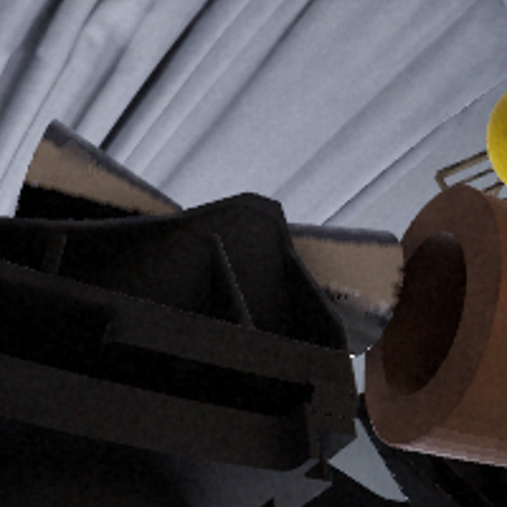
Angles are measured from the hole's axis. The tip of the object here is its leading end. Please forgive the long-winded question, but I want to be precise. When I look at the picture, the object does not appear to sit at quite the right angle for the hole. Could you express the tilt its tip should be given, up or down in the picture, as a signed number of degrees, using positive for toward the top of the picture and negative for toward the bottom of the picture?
+2°
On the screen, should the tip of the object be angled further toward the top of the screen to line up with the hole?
Yes
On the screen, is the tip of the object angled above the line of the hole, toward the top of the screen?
No
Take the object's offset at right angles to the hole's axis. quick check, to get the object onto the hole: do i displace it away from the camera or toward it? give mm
toward the camera, 29.2 mm
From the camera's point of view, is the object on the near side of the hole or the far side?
The far side.
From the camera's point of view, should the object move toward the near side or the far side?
Toward the near side.
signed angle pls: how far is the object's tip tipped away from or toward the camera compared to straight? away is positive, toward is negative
+9°
